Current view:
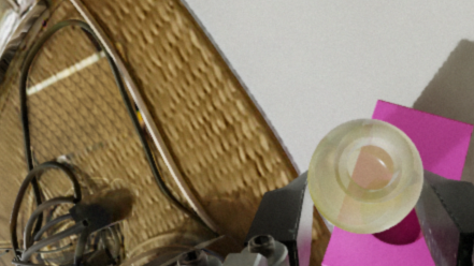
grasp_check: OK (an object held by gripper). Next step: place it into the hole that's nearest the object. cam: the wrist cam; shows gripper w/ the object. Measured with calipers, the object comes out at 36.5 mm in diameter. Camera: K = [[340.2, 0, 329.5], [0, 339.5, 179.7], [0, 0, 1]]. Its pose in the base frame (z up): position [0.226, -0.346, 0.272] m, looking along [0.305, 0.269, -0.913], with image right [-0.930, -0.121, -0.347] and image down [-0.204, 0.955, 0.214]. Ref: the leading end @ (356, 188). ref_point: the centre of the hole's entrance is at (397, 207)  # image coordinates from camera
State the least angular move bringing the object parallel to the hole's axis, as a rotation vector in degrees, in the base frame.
[12, 3, 4]
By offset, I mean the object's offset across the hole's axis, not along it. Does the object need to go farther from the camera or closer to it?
Closer to the camera, by 2 mm.
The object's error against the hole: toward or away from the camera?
Away
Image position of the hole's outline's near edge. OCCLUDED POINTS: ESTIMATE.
(387, 243)
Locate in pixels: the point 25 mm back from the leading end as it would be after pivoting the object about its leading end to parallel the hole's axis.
(357, 171)
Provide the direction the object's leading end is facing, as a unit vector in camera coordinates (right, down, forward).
[0.04, 0.08, 1.00]
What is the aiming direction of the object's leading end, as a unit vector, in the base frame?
[0.25, 0.34, -0.90]
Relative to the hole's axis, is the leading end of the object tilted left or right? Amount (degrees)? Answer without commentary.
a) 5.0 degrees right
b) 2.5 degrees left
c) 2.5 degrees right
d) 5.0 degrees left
d
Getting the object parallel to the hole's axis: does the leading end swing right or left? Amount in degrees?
5.0 degrees right
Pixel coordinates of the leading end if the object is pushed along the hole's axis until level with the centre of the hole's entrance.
(356, 191)
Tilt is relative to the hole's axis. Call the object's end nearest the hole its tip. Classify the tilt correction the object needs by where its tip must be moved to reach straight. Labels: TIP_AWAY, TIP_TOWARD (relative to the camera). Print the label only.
TIP_TOWARD
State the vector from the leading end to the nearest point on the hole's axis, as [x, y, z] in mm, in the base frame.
[-21.9, 4.4, -1.9]
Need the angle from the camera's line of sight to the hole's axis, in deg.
15.3
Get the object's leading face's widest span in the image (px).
68
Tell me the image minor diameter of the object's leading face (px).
67
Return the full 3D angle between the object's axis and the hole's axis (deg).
13.0
